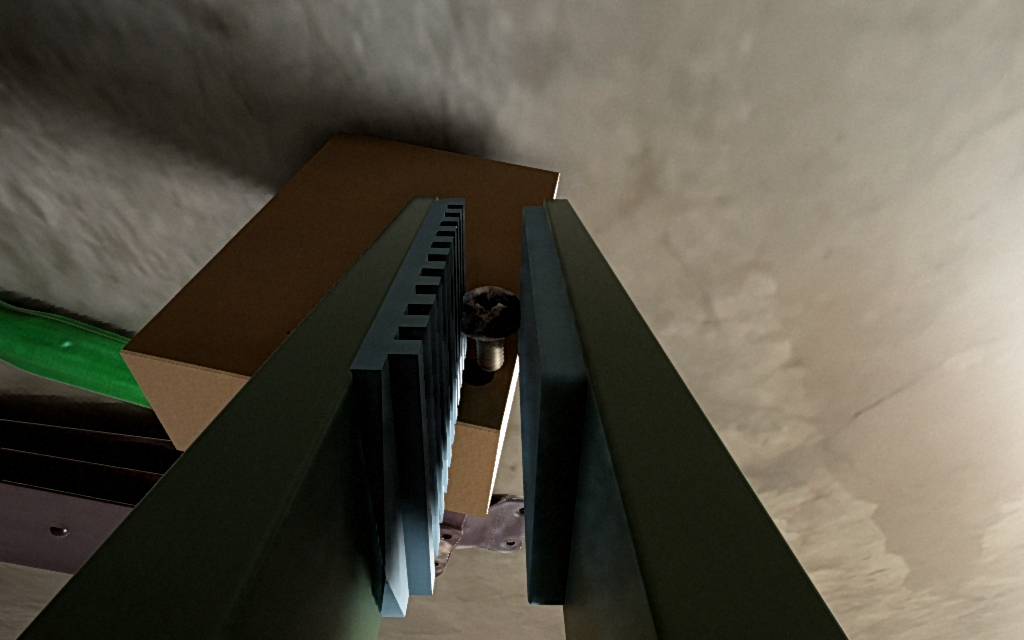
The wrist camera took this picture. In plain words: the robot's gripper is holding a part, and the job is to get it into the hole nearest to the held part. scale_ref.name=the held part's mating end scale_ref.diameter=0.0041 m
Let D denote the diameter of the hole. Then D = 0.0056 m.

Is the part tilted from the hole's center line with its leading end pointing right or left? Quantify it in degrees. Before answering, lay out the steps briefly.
Leading end at (490, 362)
10 mm back along its center line: (489, 318)
If it were straight, that would be at (496, 317)
The difference has a component of 7.1 px left
At about 6.84 px/mm, that's 7.1 / 6.84 = 1.0 mm
Its back end leans asin(1.0 / 10) = 6° that way, so its leading end points right
Final answer: Right, 6 degrees
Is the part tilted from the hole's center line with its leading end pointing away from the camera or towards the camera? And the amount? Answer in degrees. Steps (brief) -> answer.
Leading end at (490, 362)
10 mm back along its center line: (489, 318)
If it were straight, that would be at (496, 317)
The difference has a component of 1.4 px towards the camera
At about 4.71 px/mm, that's 1.4 / 4.71 = 0.3 mm
Its back end leans asin(0.3 / 10) = 2° that way, so its leading end points away from the camera
Final answer: Away, 2 degrees
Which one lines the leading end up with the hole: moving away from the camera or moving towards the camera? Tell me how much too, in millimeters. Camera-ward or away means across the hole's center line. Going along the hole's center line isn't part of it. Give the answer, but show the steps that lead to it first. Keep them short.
Leading end at (490, 362), hole at (476, 372)
Gap along the axis ≈ 1.8 mm
Pushed straight in, it lands at (489, 369)
Its miss has a component of 3.9 px away from the camera
Scale that way ≈ 4.73 px/mm
Offset = 3.9 / 4.73 = 0.8 mm
Final answer: Towards, 0.8 mm
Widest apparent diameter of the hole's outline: 35 px
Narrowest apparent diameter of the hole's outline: 27 px
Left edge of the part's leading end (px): (477, 361)
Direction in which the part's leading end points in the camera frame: [-0.01, 0.70, 0.71]
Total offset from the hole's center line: 2.2 mm
